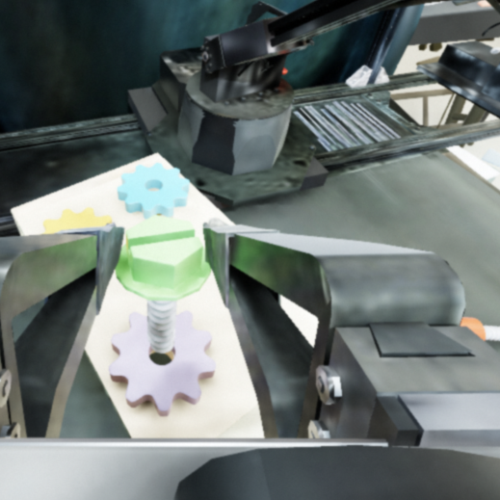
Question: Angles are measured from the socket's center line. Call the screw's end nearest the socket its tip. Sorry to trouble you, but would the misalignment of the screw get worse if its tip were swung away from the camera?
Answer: No
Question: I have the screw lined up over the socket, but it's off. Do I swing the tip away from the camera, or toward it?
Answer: Away from the camera.
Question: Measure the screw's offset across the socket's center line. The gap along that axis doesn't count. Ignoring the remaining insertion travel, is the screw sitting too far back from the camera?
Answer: No.
